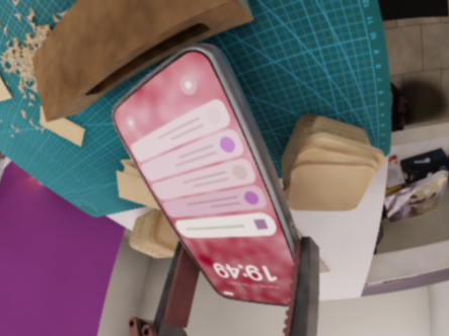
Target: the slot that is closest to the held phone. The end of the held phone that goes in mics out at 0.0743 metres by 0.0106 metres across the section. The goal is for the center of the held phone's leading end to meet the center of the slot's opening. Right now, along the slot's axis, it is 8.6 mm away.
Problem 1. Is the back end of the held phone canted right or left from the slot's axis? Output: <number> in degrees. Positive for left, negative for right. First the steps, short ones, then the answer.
Leading end at [148, 76]
50 mm back along its center line: [195, 169]
If it were straight, that would be at [181, 175]
The difference has a component of 14.7 px right
At about 2.08 px/mm, that's 14.7 / 2.08 = 7.1 mm
Its back end leans asin(7.1 / 50) = 8° that way, so its leading end points left
So: -8

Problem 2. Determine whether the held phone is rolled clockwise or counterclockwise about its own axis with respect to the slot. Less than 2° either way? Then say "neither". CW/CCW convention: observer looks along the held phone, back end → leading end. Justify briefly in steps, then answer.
Across its leading end, its midline runs from [117, 104] to [198, 40]
Matched to the slot, that would run from [110, 106] to [204, 41]
So it's rolled about 10° counterclockwise
So: Counterclockwise

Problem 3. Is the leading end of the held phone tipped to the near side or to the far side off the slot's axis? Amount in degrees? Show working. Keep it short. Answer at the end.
If it were straight, the held phone would be seen about 75° from end-on
It's seen about 76° from end-on
Its back end leans 76 - 75 = 1° to the far side, so its leading end points to the near side
So: Near side, 1°

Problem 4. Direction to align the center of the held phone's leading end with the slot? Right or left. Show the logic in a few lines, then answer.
Leading end at [148, 76], slot at [136, 63]
Gap along the axis ≈ 8.6 mm
Pushed straight in, it lands at [144, 60]
Its miss has a component of 8.3 px right
Scale that way ≈ 2.17 px/mm
Offset = 8.3 / 2.17 = 3.8 mm
So: Left

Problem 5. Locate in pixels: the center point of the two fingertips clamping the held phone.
[243, 231]

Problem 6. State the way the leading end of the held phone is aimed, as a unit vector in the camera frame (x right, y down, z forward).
[-0.41, -0.84, -0.36]
